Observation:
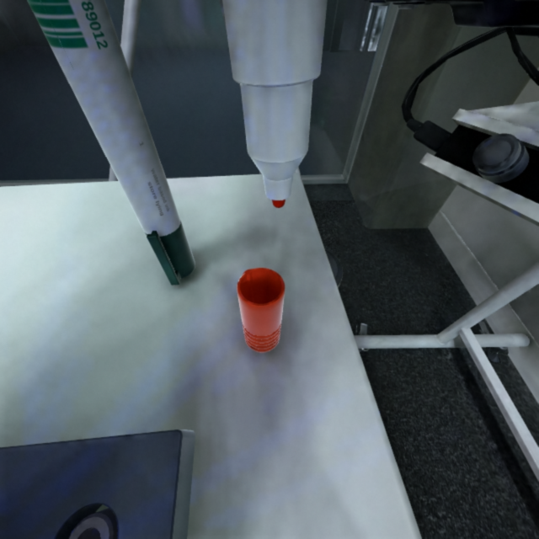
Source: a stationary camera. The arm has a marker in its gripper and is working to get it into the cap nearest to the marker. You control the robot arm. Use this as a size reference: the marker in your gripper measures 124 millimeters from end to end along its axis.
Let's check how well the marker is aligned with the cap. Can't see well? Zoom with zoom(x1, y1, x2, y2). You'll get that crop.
zoom(130, 90, 420, 380)
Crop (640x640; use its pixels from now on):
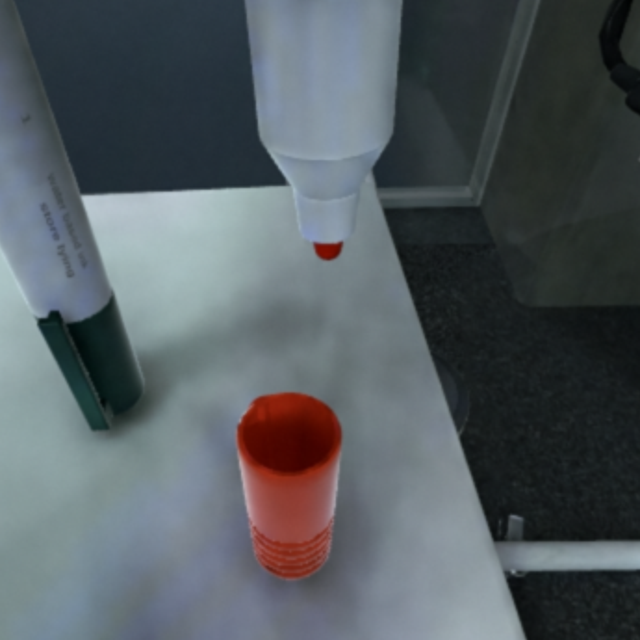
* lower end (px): (328, 257)
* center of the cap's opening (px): (289, 432)
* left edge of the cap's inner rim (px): (242, 431)
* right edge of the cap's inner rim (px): (335, 433)
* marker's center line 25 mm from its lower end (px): (324, 33)
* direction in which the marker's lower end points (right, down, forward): [0.04, 0.67, 0.74]
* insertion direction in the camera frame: [-0.01, 0.61, 0.79]
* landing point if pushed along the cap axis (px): (321, 387)
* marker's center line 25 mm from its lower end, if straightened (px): (339, 41)
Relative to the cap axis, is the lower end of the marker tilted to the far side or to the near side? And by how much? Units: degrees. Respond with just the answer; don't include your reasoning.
near side, 5 degrees
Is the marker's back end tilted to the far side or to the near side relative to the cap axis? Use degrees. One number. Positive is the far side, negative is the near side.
5
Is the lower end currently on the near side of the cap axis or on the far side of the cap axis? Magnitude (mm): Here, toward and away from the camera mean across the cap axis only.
far side, 9.2 mm
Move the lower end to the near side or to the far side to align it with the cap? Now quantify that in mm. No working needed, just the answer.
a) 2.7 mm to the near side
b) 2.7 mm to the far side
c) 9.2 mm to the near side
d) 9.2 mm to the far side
c
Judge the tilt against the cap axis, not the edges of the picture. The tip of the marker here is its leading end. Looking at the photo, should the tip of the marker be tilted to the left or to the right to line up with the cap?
To the left.
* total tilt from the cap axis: 6 degrees
